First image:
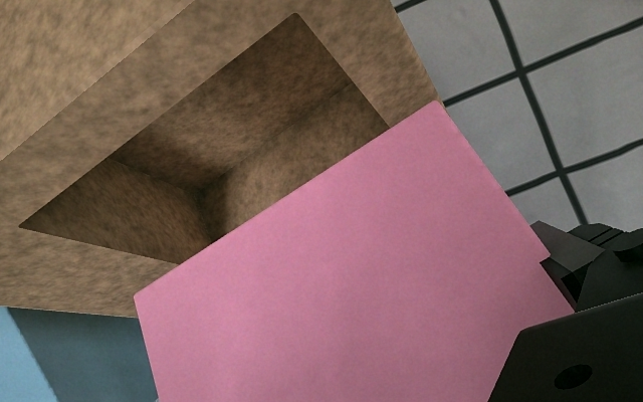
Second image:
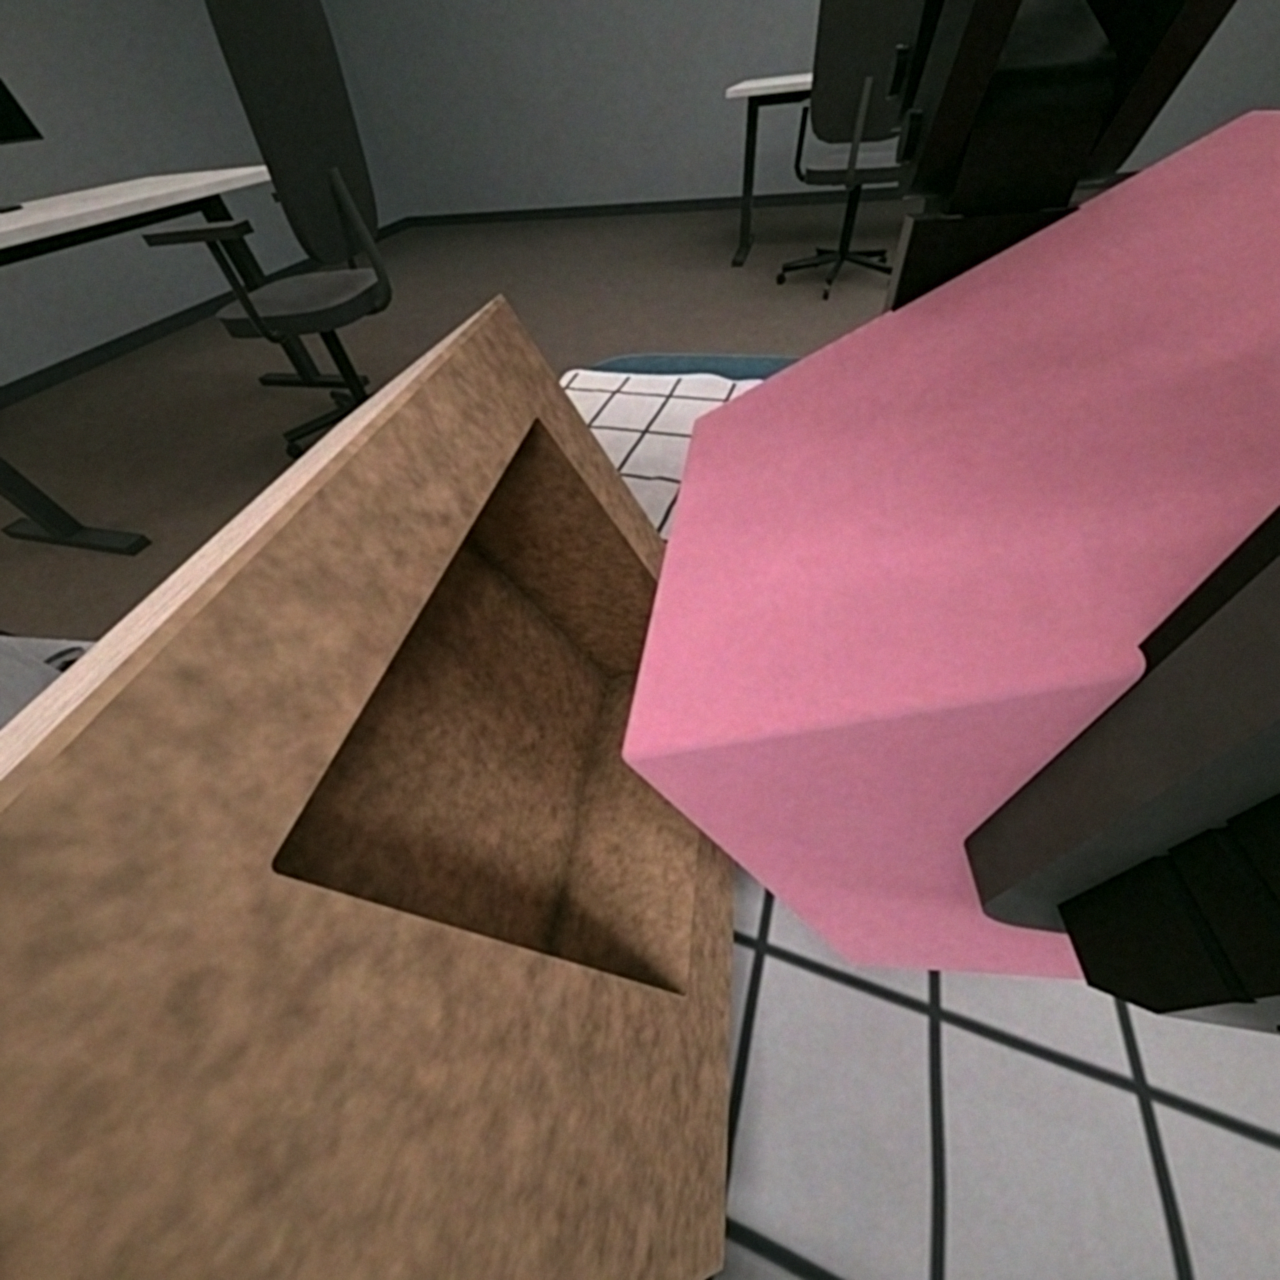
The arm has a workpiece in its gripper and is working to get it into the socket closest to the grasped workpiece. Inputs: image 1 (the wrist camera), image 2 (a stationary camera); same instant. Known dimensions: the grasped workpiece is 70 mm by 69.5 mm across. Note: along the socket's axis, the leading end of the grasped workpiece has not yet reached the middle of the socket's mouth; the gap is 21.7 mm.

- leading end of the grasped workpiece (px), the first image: (340, 248)
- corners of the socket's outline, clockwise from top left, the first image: (16, 227), (296, 10), (410, 153), (222, 274)
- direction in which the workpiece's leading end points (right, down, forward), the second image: [-0.83, 0.26, 0.49]
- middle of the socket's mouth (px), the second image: (611, 705)
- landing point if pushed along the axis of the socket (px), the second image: (660, 698)
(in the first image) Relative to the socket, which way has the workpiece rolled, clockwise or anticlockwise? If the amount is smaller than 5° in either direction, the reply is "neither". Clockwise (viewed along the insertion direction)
neither
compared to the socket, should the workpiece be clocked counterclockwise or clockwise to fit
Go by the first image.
counterclockwise
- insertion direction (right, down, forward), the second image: [-0.85, 0.22, 0.48]
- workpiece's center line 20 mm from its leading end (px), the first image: (376, 321)
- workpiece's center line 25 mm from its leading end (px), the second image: (928, 642)
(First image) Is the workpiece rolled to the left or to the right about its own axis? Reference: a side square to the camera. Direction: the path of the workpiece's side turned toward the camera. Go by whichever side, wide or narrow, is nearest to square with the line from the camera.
left
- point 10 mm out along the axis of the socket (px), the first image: (261, 217)
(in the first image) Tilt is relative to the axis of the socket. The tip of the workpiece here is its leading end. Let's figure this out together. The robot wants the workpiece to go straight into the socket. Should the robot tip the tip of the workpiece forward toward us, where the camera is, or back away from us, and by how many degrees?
Forward toward us, 3 degrees.
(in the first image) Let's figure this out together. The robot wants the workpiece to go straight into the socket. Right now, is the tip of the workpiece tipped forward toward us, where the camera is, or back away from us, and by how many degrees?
Back away from us, 3 degrees.
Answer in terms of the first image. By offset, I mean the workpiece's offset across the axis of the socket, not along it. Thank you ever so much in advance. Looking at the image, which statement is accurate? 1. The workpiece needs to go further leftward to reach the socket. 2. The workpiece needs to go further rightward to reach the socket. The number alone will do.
1
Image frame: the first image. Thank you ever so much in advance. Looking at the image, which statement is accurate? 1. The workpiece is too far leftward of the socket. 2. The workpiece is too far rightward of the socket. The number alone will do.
2
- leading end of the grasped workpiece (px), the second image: (767, 679)
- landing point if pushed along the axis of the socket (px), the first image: (306, 178)
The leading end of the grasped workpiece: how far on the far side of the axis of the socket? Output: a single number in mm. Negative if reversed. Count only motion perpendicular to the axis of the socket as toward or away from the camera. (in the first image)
10
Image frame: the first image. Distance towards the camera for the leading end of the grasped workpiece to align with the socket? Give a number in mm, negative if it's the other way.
10
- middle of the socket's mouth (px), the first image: (247, 183)
